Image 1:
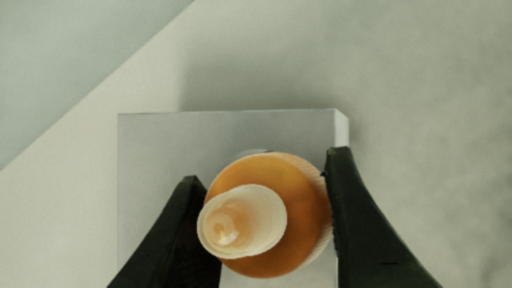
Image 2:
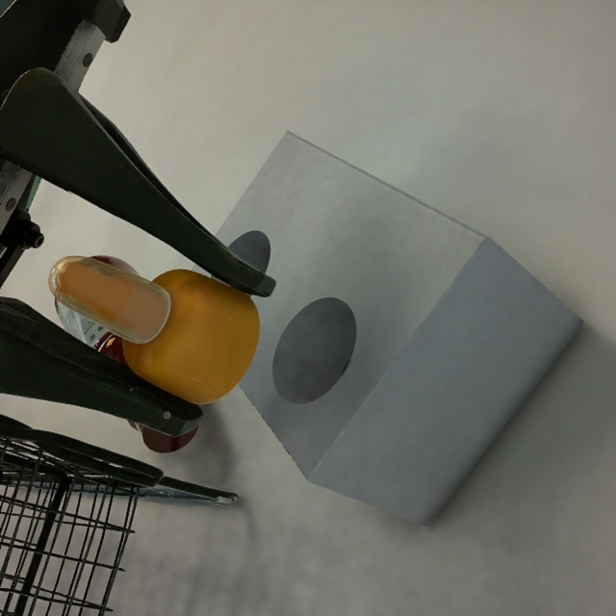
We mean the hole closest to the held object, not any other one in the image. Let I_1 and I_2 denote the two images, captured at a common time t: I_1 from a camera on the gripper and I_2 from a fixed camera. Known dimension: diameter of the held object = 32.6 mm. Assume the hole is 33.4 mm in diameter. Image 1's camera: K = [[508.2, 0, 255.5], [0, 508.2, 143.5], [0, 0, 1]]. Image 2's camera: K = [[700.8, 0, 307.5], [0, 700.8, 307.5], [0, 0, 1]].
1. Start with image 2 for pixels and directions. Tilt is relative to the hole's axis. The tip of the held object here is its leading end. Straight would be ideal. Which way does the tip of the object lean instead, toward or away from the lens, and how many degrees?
Away from the lens, 5.0°

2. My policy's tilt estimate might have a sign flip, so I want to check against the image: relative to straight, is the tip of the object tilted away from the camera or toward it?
The tip is tilted away from the camera.

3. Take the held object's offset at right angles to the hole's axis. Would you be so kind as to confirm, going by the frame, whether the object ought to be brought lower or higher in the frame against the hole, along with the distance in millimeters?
Higher, 12 mm

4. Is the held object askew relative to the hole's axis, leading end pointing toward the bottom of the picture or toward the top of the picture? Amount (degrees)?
Up, 0.4°

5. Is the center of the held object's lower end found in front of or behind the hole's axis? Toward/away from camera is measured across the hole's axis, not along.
Behind

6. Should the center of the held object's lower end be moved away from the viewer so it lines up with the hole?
No
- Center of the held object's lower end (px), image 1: x=276, y=211
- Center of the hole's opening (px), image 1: x=258, y=199
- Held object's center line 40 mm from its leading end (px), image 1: x=230, y=217
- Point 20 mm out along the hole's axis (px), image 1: x=241, y=205
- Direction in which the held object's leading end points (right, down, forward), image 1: [0.27, 0.10, 0.96]
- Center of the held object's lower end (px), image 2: x=216, y=346
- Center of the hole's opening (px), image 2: x=312, y=349
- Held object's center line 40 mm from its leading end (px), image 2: x=92, y=287
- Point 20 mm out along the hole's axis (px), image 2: x=262, y=322
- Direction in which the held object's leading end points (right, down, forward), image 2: [0.64, 0.38, 0.67]
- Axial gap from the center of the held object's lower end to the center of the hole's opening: 27 mm
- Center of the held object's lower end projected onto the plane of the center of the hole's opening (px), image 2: x=287, y=381
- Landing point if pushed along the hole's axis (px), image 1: x=294, y=202
